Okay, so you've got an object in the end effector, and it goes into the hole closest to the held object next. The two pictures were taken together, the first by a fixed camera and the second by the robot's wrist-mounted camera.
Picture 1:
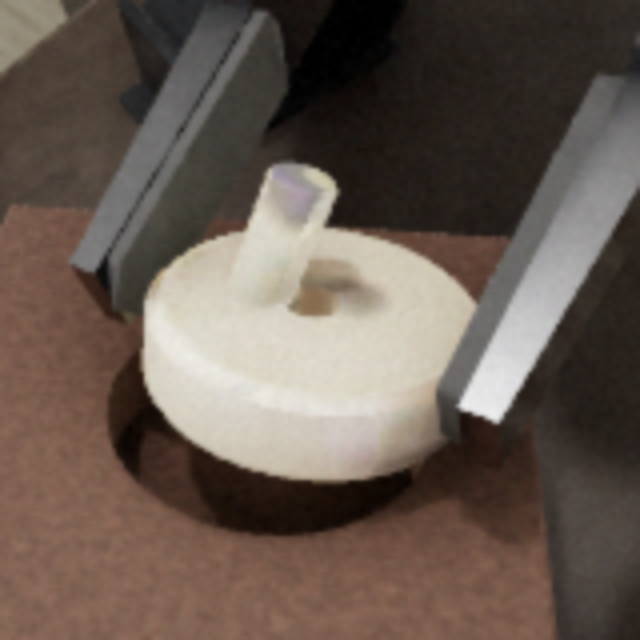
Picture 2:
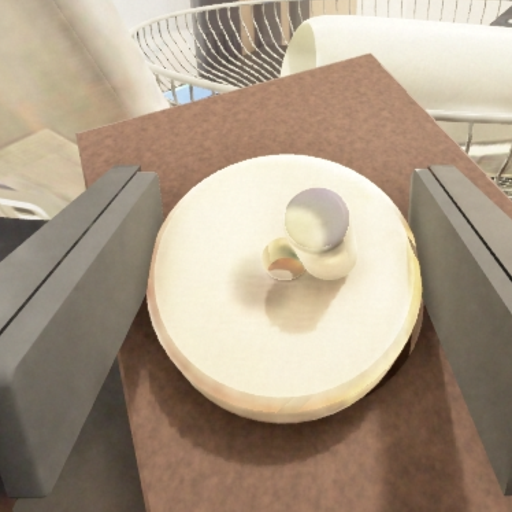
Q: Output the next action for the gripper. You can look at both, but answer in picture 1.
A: Swing the object's rear end 6° towards the camera, pivoting on its leading end. Move the object 4.4 mm left and 1.5 mm towards the camera. Then slide it straight in.
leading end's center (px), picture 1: x=299, y=378
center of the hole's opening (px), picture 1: x=262, y=411
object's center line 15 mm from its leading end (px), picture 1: x=313, y=282
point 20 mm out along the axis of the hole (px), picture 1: x=271, y=296
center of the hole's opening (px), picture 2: x=306, y=287
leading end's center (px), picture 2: x=286, y=289
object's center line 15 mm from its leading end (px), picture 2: x=284, y=249
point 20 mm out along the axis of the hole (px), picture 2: x=305, y=221
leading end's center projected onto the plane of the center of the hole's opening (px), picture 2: x=287, y=304
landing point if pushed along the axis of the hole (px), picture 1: x=296, y=406
